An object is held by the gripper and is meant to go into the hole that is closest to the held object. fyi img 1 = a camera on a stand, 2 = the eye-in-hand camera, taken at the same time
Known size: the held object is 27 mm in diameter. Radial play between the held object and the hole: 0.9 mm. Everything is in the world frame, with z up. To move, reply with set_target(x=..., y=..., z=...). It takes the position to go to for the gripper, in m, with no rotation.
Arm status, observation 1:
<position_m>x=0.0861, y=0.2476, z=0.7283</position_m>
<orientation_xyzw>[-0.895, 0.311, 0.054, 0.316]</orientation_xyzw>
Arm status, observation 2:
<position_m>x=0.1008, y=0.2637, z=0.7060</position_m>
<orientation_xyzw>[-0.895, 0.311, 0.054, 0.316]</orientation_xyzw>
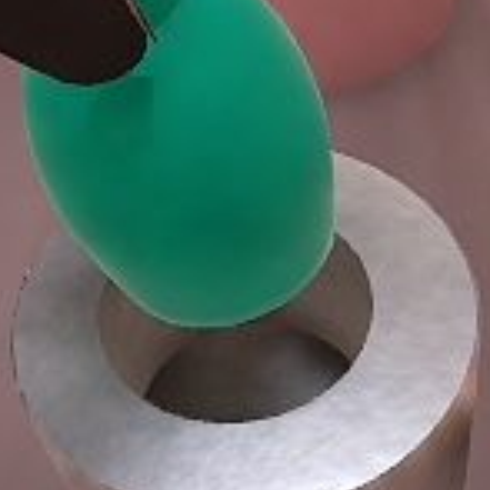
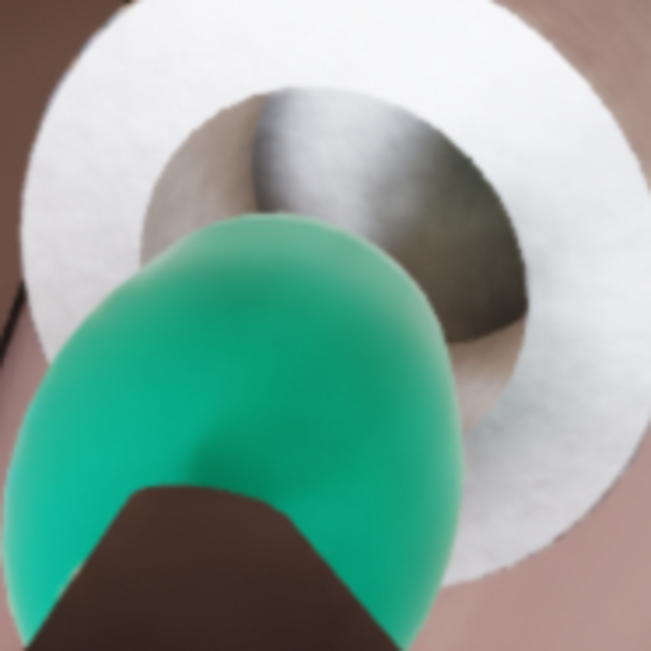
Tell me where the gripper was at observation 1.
x=0.0861, y=0.2476, z=0.7283
